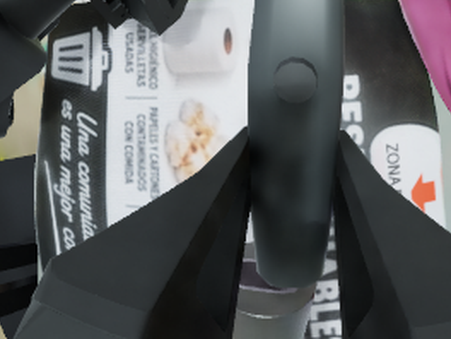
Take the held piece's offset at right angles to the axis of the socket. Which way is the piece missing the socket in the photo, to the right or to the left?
It's missing it to the right.
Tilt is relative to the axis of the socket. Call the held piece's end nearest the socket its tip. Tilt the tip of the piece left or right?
Left
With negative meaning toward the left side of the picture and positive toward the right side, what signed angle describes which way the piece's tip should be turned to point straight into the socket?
-5°
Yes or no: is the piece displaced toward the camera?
Yes
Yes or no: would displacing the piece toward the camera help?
No
